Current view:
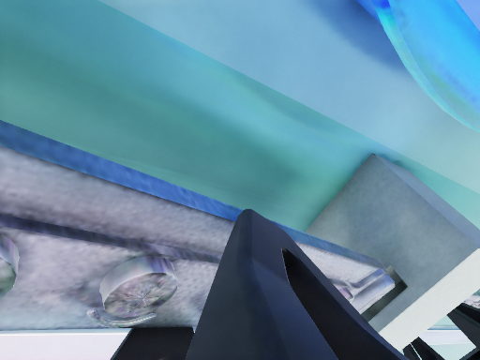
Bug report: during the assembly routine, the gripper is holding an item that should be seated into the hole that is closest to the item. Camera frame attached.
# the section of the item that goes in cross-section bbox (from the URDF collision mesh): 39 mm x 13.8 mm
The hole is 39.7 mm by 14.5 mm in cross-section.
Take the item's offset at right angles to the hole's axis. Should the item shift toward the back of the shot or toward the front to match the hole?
Toward the back
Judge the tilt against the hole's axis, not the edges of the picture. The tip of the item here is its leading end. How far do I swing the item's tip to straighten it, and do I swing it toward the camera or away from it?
14°, toward the camera
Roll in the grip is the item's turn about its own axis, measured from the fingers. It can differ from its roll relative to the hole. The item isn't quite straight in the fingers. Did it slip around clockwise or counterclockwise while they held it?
It slipped around counterclockwise, 3 degrees.
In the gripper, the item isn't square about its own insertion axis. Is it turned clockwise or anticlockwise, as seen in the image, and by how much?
anticlockwise, 3°
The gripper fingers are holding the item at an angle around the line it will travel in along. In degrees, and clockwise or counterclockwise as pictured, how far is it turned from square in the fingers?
3 degrees, counterclockwise
